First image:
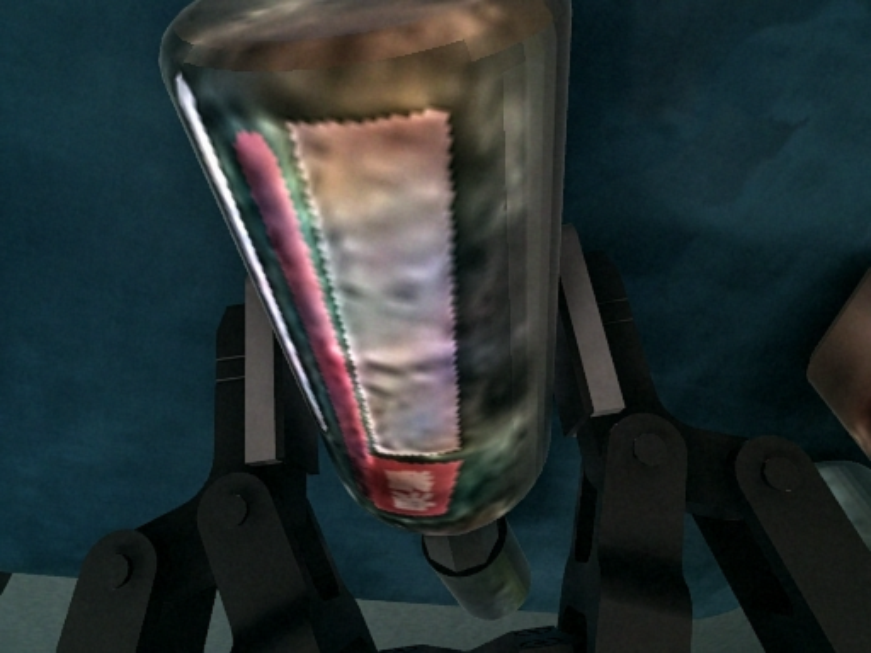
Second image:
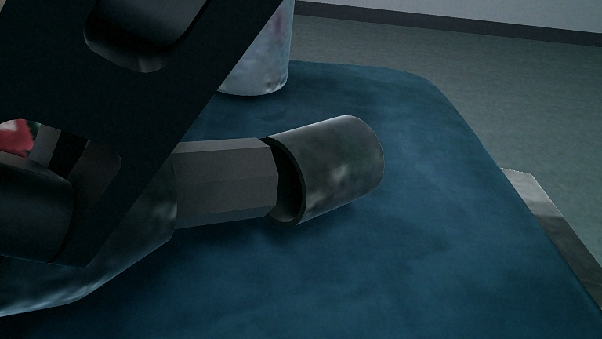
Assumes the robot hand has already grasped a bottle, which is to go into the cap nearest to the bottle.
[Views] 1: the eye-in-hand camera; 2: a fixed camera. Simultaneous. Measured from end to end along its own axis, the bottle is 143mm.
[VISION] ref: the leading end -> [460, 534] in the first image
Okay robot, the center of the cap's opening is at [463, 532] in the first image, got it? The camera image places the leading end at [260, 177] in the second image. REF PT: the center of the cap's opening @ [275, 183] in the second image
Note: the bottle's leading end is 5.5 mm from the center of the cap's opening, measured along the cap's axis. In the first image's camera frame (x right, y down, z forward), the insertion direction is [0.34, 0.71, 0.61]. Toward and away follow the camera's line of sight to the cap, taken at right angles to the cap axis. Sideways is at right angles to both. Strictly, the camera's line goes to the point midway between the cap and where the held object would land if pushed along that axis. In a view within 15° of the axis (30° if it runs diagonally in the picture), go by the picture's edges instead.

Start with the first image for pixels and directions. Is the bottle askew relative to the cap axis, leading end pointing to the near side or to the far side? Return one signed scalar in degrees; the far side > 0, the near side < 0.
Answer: 9
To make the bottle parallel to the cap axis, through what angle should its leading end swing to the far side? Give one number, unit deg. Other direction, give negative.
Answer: -9
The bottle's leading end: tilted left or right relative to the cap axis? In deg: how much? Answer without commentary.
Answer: left, 10°
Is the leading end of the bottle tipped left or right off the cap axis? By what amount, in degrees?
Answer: left, 10°
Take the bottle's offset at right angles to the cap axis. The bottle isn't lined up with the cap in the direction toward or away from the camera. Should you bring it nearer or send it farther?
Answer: Farther
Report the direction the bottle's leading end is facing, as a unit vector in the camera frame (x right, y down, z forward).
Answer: [0.11, 0.71, 0.69]
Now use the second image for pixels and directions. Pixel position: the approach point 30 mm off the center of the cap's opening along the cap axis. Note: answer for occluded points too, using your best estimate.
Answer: [185, 214]
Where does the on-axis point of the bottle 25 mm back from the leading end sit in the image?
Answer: [174, 185]
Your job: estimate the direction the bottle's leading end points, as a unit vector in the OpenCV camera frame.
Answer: [0.86, -0.08, 0.50]
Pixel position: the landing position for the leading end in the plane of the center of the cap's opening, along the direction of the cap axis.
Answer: [275, 172]
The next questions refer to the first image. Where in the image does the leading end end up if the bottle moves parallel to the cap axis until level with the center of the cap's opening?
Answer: [465, 542]
